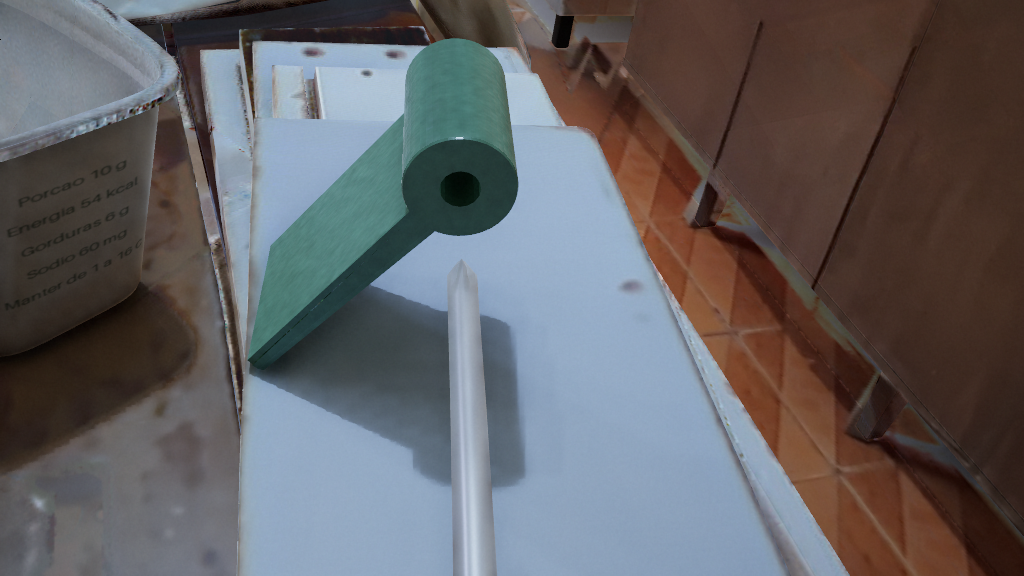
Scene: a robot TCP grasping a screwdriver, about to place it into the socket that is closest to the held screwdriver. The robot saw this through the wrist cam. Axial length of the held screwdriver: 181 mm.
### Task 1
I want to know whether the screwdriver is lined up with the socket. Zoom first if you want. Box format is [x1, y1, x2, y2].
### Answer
[280, 140, 640, 500]
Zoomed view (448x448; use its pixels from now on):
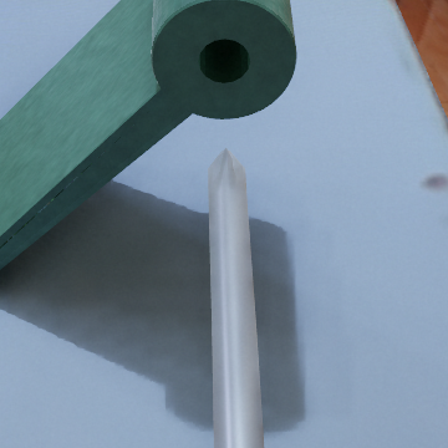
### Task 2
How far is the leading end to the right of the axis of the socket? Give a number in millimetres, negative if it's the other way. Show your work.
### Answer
Leading end at [225, 150], socket at [224, 61]
Gap along the axis ≈ 23.9 mm
Pushed straight in, it lands at [221, 51]
Its miss has a component of 2.2 px to the left
Scale that way ≈ 6.75 px/mm
Offset = 2.2 / 6.75 = 0.3 mm
Final answer: -0.3
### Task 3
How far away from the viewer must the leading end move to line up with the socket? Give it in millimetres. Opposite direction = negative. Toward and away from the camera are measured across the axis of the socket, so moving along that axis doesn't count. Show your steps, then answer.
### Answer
Leading end at [225, 150], socket at [224, 61]
Gap along the axis ≈ 23.9 mm
Pushed straight in, it lands at [221, 51]
Its miss has a component of 9.6 px toward the viewer
Scale that way ≈ 5.67 px/mm
Offset = 9.6 / 5.67 = 1.7 mm
Final answer: 1.7
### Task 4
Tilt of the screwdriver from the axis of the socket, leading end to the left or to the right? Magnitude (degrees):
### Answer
0 deg
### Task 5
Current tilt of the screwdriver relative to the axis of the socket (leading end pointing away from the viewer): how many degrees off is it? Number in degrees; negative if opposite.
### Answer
5
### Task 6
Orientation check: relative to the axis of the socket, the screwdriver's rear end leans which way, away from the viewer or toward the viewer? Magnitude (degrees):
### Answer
toward, 5 deg
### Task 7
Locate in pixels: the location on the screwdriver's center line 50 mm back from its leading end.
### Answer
[236, 414]
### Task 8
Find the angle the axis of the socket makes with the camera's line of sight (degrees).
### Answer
33 deg
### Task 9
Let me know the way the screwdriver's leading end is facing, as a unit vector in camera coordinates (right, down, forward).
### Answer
[-0.06, -0.55, 0.83]
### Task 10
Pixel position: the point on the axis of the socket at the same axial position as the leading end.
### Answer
[228, 160]
